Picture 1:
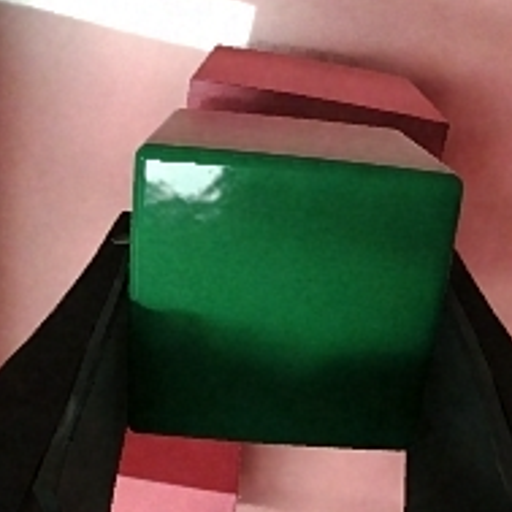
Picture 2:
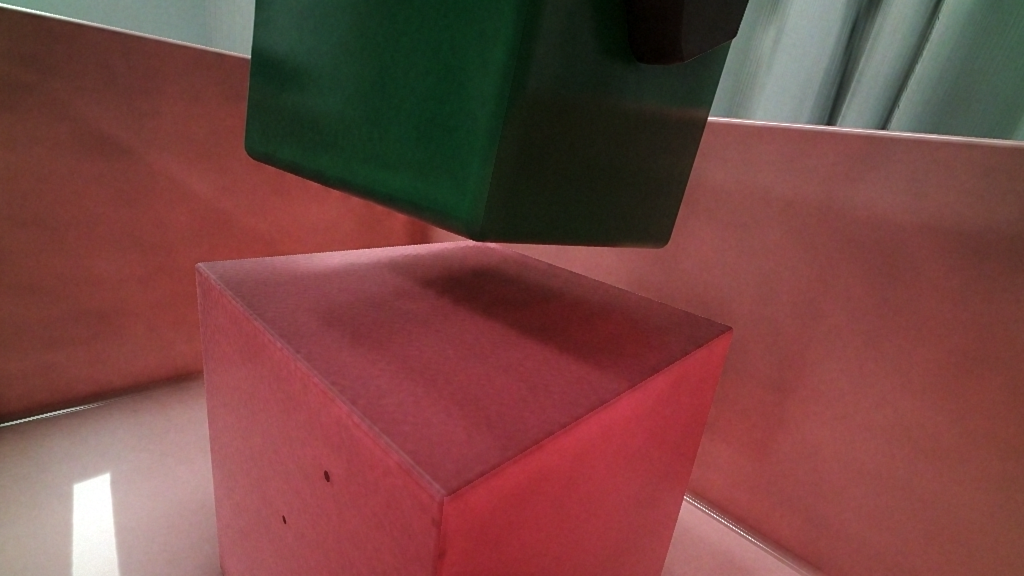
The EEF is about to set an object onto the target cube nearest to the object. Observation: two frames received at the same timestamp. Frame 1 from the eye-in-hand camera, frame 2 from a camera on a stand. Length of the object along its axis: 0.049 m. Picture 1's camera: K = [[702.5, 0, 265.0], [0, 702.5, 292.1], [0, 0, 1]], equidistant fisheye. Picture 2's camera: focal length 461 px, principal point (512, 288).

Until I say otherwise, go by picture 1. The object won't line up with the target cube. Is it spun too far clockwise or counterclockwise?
It's spun 4° too far counterclockwise.
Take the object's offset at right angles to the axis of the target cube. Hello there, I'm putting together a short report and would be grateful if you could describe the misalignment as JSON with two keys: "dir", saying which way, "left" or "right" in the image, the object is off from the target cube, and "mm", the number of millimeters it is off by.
{"dir": "left", "mm": 5}
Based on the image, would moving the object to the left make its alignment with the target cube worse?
Yes
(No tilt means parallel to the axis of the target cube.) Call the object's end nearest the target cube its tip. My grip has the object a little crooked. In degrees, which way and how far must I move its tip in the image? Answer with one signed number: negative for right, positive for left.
-2°
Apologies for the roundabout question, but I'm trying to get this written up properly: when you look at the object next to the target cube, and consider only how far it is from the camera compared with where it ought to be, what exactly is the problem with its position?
It's too close to the camera
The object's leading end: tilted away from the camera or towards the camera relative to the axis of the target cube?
Away
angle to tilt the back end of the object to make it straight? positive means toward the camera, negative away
-5°
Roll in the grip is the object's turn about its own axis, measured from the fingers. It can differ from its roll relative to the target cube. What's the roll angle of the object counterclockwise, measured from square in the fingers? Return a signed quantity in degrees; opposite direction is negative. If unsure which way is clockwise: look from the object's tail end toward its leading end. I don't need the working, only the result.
0
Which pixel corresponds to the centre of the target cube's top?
(298, 220)
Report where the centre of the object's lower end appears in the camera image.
(277, 227)
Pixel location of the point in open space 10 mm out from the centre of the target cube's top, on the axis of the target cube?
(300, 236)
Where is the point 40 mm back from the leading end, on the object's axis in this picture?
(285, 294)
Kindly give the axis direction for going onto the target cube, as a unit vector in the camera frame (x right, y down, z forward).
[0.02, -0.45, 0.89]
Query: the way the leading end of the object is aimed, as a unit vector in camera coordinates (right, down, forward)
[-0.02, -0.36, 0.93]
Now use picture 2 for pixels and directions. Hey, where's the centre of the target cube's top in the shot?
(473, 294)
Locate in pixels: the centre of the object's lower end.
(469, 208)
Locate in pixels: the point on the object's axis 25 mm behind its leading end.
(504, 37)
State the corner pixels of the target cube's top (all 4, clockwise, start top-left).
(188, 258), (481, 238), (737, 327), (445, 497)
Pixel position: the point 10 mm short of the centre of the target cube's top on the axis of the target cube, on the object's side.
(481, 230)
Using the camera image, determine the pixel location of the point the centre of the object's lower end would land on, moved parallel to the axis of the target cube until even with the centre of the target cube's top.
(461, 282)
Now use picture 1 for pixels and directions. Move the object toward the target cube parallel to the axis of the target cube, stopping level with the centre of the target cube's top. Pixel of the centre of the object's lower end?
(277, 208)
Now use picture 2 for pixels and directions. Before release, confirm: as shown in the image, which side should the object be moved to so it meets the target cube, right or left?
Right
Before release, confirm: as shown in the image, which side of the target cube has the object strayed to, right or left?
Left
